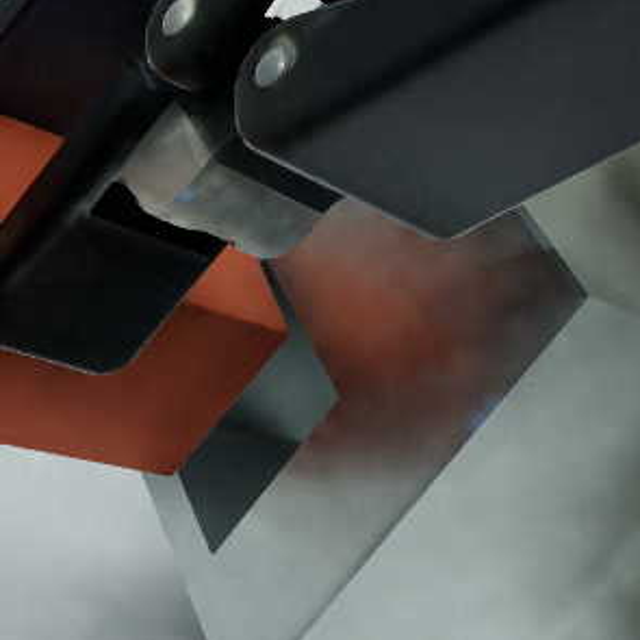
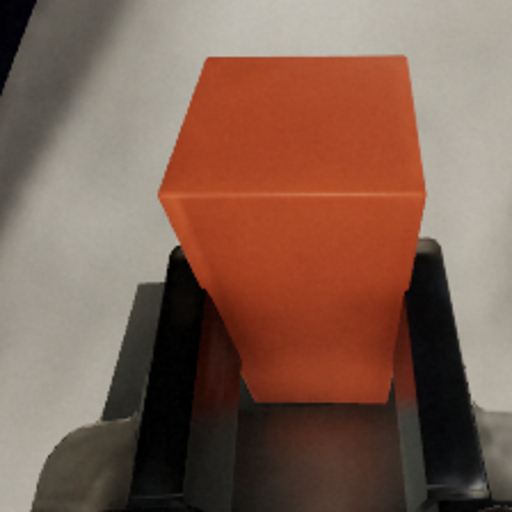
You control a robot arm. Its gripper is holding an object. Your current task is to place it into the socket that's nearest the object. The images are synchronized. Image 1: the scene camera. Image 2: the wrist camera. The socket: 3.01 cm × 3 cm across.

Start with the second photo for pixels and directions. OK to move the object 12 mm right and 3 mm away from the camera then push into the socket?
Not yet. That move goes the wrong way. Roll the object 3° counterclockwise, as seen from its back end. Shift the object 12 mm left and 3 mm away from the camera. Then push it straight in.

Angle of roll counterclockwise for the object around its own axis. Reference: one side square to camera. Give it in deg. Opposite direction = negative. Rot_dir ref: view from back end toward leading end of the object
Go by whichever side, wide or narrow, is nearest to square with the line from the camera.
-7
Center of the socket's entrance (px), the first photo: (239, 402)
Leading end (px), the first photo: (203, 336)
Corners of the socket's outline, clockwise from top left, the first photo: (265, 256), (339, 397), (212, 556), (150, 407)
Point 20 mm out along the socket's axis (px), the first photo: (109, 370)
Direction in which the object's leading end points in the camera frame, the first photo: [0.59, 0.25, 0.77]
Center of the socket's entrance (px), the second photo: (269, 348)
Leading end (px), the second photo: (322, 344)
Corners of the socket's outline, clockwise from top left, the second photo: (214, 299), (330, 294), (334, 405), (197, 410)
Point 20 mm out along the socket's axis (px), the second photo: (254, 300)
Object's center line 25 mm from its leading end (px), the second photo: (316, 280)
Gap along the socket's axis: 2 mm
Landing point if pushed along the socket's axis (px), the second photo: (323, 348)
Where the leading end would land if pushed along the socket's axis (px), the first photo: (213, 339)

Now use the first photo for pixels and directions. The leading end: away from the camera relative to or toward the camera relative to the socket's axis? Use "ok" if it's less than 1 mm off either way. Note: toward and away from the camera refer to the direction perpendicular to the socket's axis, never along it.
Away

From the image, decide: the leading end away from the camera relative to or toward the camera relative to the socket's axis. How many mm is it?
10 mm away
